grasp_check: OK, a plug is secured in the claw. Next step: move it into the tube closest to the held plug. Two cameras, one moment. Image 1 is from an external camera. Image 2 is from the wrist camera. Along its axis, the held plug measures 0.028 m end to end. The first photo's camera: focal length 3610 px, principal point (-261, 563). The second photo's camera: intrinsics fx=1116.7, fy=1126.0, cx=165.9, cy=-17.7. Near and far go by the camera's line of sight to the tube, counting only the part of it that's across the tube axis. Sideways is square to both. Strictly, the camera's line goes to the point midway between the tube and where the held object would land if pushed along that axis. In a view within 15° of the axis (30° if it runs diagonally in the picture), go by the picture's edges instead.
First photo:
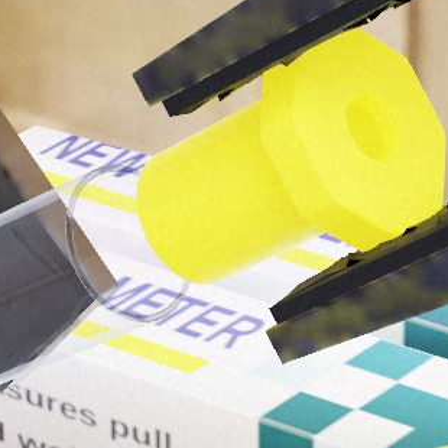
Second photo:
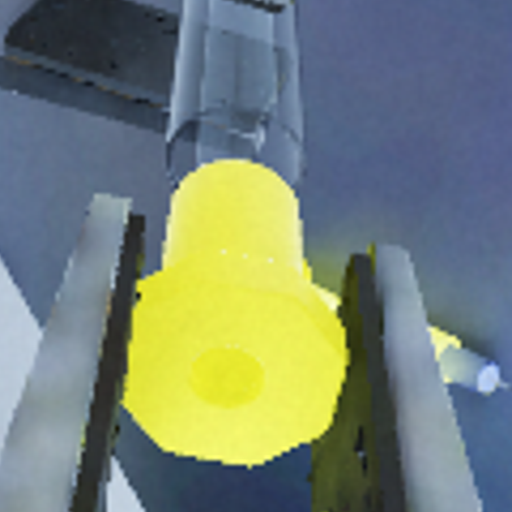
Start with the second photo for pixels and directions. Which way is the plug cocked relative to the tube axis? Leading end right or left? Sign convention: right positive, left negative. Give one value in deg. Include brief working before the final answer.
Leading end at (234, 213)
20 mm back along its center line: (229, 321)
If it were straight, that would be at (231, 337)
The difference has a component of 2.4 px left
At about 9.13 px/mm, that's 2.4 / 9.13 = 0.3 mm
Its rear end leans asin(0.3 / 20) = 1° that way, so its leading end points right
Answer: 1

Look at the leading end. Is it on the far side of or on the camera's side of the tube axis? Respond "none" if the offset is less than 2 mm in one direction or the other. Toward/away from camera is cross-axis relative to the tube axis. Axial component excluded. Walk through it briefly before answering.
The second photo: leading end at (234, 213), tube at (235, 165)
The first photo: leading end at (185, 219), tube at (132, 242)
Let g be the gap along the axis, d the offset away from the second photo's camera, and s the offset to the right in the second photo
s ≈ 0.1 mm
In the second photo it looks 5.9 mm out along the axis: 0.63 g + 0.77 d = 5.9
In the first photo it looks 6.5 mm out along the axis: 0.69 g - 0.7 d + 0.16 s = 6.5
Solving: g = 9.4 mm, d = 0.0 mm
Answer: none

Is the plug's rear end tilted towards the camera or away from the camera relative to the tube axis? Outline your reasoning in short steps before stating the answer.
If it were straight, the plug would be seen about 42° from end-on
It's seen about 35° from end-on
Its rear end leans 42 - 35 = 7° towards the camera, so its leading end points away from the camera
Answer: Towards
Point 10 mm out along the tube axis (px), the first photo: (189, 217)
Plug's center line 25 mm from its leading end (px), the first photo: (348, 138)
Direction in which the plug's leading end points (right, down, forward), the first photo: [-0.61, 0.28, 0.74]
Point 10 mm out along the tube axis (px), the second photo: (234, 216)
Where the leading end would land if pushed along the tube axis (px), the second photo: (235, 165)
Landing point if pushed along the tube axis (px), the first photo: (132, 242)
